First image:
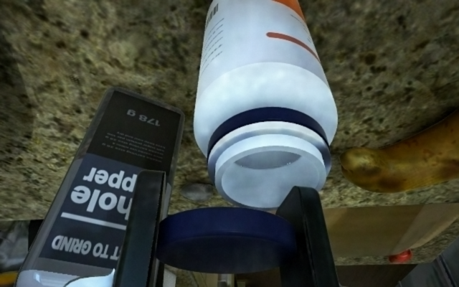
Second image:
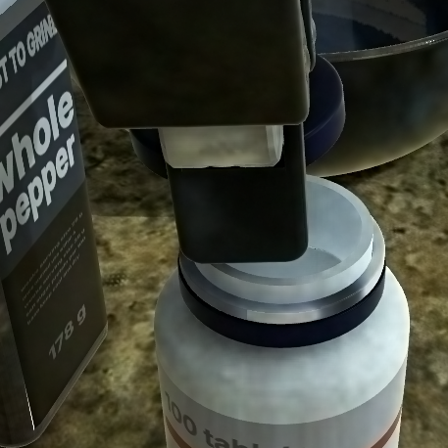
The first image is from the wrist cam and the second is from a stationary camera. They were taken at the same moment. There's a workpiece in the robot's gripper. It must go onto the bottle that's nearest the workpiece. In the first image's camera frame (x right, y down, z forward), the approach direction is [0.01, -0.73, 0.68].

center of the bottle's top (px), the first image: (269,182)
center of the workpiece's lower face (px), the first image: (225,234)
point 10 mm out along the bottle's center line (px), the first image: (272,212)
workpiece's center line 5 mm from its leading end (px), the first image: (225,252)
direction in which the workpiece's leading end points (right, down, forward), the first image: [0.00, -0.81, 0.59]
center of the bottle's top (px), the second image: (282,225)
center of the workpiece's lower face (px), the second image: (239,123)
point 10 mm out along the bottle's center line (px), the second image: (282,180)
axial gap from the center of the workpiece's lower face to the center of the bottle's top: 14 mm
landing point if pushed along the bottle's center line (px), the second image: (241,185)
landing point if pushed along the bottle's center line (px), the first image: (225,193)
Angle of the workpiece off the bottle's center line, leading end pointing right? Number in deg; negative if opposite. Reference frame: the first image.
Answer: 0
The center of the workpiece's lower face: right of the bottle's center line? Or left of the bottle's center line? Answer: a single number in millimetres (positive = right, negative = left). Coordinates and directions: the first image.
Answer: -14
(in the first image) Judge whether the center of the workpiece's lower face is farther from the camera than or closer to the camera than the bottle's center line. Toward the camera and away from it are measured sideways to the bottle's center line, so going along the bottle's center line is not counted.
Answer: farther
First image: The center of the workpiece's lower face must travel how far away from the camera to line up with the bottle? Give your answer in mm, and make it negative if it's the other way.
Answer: -5
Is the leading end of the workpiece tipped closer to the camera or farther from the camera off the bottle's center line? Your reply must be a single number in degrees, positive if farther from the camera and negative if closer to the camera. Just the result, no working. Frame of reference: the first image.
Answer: -7
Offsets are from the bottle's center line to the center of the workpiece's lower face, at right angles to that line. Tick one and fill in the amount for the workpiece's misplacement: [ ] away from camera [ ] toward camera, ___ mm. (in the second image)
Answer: Away from camera, 12 mm
